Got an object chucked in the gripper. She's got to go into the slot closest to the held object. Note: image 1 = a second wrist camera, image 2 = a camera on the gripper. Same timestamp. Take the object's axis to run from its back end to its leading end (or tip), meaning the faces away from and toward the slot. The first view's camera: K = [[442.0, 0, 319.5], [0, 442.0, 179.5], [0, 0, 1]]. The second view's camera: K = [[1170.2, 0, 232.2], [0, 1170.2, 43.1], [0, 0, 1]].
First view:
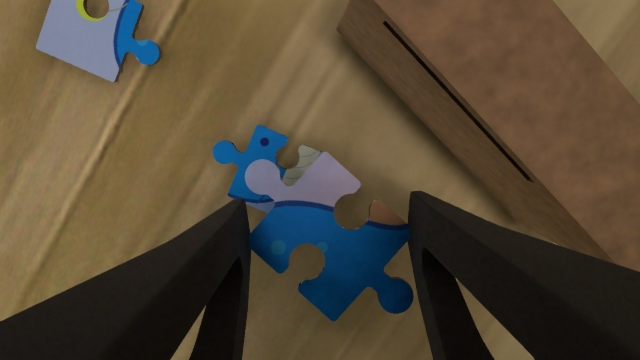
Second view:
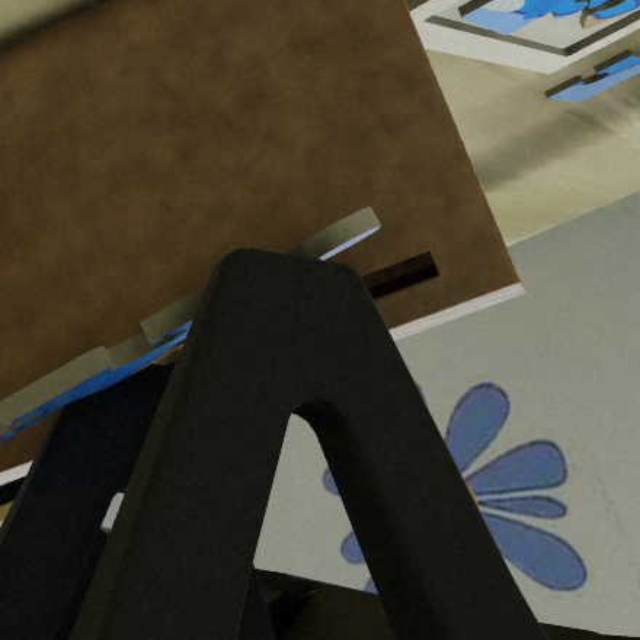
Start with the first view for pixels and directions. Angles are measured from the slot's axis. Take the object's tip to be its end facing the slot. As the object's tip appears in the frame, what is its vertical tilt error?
Tip tilted up
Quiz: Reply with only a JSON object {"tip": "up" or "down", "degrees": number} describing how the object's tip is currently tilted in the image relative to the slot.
{"tip": "up", "degrees": 4}
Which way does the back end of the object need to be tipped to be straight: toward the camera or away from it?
The back end needs to be tipped away from the camera.
